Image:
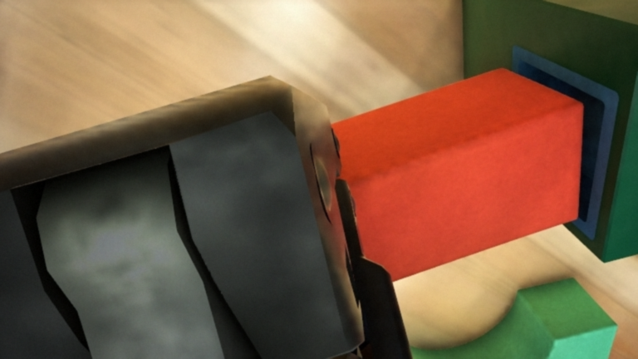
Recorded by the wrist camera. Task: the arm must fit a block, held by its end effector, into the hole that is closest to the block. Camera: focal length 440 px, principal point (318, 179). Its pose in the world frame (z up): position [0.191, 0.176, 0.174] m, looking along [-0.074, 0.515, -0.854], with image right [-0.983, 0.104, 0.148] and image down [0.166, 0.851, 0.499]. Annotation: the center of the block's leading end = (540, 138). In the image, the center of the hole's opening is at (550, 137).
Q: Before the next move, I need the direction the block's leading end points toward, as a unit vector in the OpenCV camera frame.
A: [0.95, -0.31, 0.03]
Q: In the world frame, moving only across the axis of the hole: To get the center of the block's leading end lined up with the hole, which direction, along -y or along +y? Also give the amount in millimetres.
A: +y, 0.3 mm
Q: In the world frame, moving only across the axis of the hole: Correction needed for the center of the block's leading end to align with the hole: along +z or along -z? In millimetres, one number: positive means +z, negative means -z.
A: +0.4
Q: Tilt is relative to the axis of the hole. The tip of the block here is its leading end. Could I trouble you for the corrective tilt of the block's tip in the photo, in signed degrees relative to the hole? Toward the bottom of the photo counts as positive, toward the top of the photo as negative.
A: +4°
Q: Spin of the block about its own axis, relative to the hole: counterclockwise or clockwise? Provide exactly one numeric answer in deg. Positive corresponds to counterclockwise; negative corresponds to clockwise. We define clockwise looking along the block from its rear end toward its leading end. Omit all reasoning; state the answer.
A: +2
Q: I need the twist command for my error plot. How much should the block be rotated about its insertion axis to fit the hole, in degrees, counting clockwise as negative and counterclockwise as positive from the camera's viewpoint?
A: -2°
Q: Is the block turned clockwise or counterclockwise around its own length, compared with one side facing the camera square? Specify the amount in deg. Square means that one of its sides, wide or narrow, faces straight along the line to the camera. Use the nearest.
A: Clockwise, 33°
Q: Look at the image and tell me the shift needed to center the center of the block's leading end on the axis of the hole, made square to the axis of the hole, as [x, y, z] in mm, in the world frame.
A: [0.0, 0.3, 0.4]
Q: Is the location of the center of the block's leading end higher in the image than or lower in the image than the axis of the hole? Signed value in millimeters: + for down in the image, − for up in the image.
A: -0.4
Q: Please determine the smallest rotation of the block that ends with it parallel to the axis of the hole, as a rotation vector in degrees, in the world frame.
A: [0, 2, -3]
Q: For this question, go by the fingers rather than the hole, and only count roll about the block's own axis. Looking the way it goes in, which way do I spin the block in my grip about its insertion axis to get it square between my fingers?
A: Clockwise
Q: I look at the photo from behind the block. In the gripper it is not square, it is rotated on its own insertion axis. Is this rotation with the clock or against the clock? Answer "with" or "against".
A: against
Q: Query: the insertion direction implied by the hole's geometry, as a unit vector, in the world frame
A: [-1.00, -0.09, 0.00]
